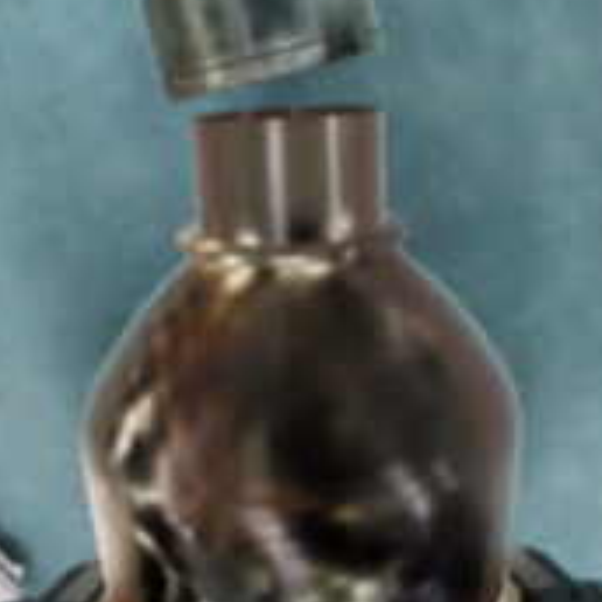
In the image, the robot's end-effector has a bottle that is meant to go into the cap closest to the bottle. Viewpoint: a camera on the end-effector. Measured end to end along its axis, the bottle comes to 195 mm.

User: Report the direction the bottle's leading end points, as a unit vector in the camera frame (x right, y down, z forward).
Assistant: [-0.06, -0.95, -0.30]
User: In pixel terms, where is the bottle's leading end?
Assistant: [286, 112]
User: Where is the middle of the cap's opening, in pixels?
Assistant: [274, 76]
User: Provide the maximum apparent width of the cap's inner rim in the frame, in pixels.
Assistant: 206 px
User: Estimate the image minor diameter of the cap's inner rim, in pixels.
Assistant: 4 px
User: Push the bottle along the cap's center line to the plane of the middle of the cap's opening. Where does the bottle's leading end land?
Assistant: [276, 76]
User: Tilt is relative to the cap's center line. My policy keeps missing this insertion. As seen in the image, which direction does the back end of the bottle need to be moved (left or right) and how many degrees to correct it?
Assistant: Right, 11.4 degrees
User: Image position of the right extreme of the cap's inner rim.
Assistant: [374, 52]
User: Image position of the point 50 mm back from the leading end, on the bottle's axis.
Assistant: [301, 447]
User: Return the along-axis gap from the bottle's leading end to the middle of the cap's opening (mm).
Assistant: 4.8 mm
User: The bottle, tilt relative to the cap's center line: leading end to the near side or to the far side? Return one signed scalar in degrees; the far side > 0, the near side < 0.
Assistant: 0.0
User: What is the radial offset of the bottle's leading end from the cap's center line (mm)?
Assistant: 2.4 mm
